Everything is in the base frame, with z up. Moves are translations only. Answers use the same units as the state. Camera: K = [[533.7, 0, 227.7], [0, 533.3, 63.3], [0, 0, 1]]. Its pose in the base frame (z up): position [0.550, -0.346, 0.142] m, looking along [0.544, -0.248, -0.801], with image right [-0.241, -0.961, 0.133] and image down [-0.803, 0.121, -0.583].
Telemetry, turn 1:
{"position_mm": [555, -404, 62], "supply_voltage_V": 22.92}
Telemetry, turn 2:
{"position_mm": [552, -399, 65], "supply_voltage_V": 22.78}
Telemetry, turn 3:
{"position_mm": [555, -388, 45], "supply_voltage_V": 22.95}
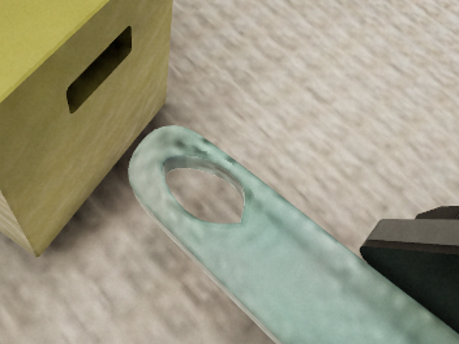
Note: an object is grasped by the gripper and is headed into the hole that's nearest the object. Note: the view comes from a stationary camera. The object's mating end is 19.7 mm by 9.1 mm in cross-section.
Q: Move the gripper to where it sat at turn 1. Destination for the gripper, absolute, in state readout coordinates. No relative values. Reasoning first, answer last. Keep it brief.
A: Now at [555, -388, 45]
Move by [0, -16, 17]
x: 555 + 0 = 555
y: -388 - 16 = -404
z: 45 + 17 = 62
Answer: [555, -404, 62]
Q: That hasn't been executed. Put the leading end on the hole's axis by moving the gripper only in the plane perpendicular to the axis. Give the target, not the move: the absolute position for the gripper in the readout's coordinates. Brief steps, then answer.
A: Now at [555, -388, 45]
Move by [3, -3, 13]
x: 555 + 3 = 558
y: -388 - 3 = -391
z: 45 + 13 = 58
Answer: [558, -391, 58]
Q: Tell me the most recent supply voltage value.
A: 22.95 V
